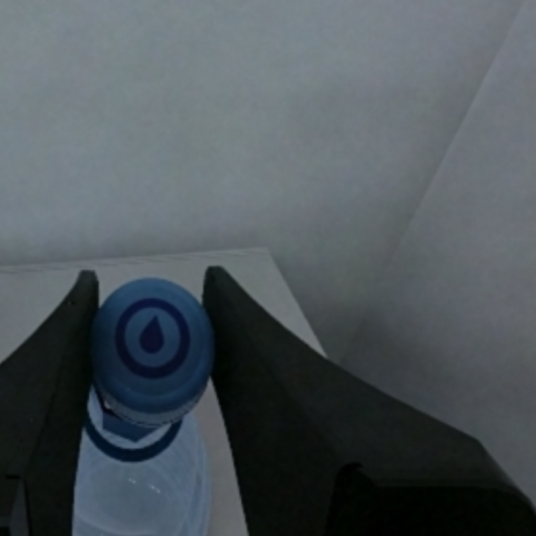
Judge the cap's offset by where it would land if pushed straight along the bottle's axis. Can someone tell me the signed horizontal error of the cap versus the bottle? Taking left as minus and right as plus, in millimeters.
+4.6 mm
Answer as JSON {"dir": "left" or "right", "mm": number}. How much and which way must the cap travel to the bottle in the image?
{"dir": "left", "mm": 4.6}
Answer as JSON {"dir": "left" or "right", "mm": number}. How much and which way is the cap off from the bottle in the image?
{"dir": "right", "mm": 4.6}
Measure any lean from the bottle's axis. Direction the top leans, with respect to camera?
Toward the camera.
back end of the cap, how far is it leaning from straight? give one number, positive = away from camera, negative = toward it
-13°
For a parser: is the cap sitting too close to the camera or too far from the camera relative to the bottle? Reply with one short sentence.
It is too close to the camera.
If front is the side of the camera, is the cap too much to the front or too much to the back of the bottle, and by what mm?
Too much to the front, 2.9 mm.
